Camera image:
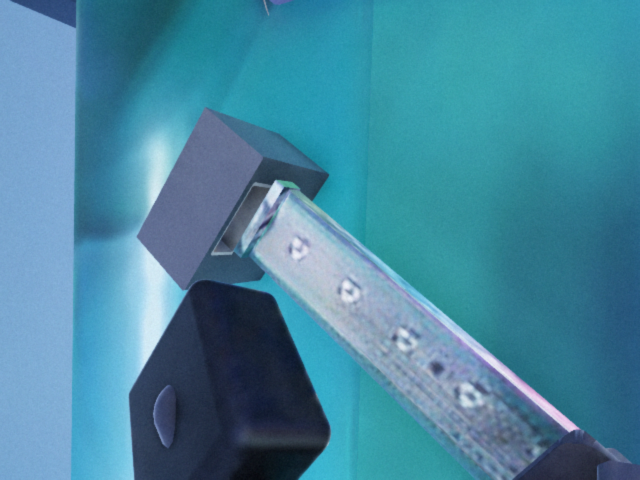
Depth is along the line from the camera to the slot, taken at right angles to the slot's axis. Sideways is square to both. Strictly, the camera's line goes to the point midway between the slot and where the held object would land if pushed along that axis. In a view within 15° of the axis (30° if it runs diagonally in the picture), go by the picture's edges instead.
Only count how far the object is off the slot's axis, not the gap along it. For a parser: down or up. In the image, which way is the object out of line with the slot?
up
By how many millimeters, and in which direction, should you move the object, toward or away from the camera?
12 mm away from the camera
